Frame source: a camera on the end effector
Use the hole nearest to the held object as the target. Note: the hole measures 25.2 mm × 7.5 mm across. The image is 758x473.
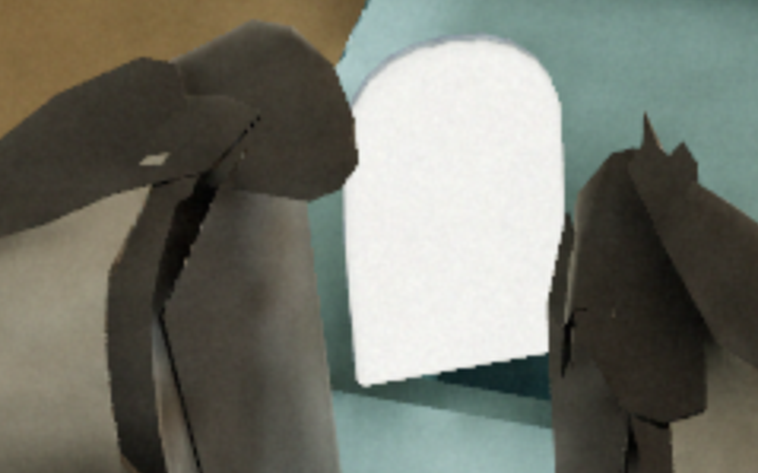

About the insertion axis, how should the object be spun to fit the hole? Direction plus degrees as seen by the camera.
CW 26°
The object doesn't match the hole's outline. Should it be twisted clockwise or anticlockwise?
clockwise
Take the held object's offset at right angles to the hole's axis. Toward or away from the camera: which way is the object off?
Toward the camera
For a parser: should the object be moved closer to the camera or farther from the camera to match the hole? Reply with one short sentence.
It should be moved farther from the camera.
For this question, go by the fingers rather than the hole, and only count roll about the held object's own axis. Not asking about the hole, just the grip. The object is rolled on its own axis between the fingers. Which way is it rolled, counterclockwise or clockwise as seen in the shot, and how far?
Counterclockwise, 14°
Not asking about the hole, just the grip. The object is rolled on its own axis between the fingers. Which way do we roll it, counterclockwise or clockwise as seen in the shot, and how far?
Clockwise, 14°
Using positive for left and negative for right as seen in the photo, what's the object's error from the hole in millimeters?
+9 mm
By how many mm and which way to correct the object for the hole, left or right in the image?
9 mm right
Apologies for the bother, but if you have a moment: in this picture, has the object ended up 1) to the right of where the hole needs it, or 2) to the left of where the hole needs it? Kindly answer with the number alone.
2
